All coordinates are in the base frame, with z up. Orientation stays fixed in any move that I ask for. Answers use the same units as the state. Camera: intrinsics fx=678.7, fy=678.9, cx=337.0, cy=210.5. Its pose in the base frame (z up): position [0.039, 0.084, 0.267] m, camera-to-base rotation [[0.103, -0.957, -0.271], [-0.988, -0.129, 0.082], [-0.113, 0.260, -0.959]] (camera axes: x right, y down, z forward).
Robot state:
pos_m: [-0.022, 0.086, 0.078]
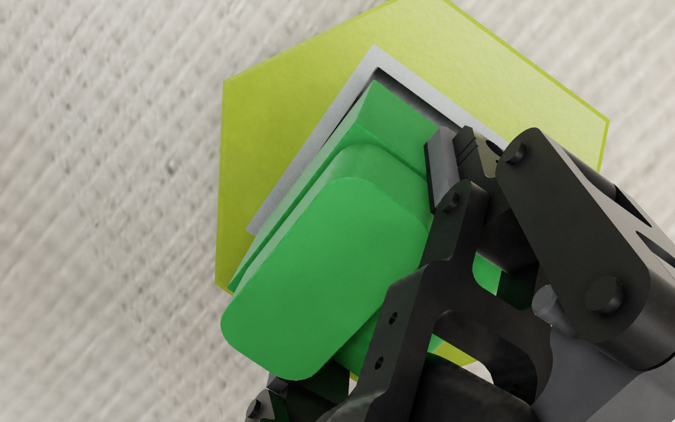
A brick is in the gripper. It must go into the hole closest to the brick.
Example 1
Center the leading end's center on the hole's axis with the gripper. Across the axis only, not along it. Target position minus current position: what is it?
[0.000, -0.001, 0.000]

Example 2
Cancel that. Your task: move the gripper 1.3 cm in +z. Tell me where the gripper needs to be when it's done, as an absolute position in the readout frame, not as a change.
[-0.022, 0.086, 0.091]
